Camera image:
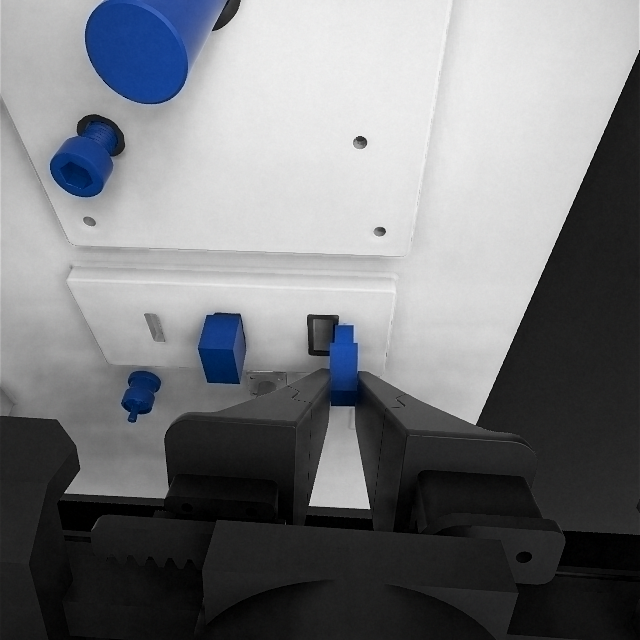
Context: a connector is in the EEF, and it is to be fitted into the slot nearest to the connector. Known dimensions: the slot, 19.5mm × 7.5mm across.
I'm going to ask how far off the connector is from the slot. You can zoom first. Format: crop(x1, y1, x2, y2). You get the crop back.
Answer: crop(250, 300, 390, 440)
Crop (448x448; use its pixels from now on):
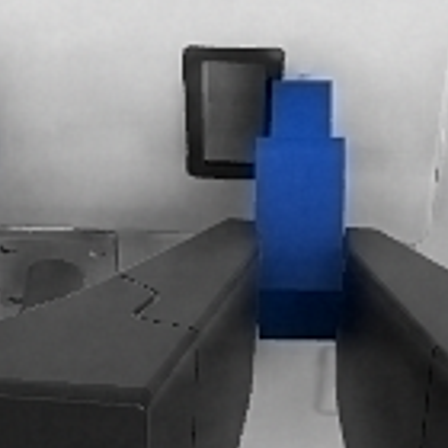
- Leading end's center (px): (304, 132)
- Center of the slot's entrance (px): (233, 116)
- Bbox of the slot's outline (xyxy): [201, 60, 266, 168]
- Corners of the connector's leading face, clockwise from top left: (272, 80), (331, 80), (333, 181), (278, 181)
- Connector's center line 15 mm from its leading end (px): (301, 235)
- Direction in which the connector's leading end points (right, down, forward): [0.05, -0.73, 0.68]
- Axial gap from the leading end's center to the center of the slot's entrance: 2.3 mm
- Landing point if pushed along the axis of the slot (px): (304, 117)
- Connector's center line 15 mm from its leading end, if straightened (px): (301, 236)
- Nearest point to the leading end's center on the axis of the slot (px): (232, 131)
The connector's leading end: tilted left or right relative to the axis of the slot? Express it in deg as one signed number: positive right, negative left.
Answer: 0
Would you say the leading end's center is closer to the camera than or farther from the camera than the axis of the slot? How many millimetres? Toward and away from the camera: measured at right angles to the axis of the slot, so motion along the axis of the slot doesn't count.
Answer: 0.4 mm closer
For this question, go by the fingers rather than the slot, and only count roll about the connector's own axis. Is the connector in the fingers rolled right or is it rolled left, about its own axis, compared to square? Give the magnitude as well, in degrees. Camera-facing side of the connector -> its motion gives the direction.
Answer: 5° left
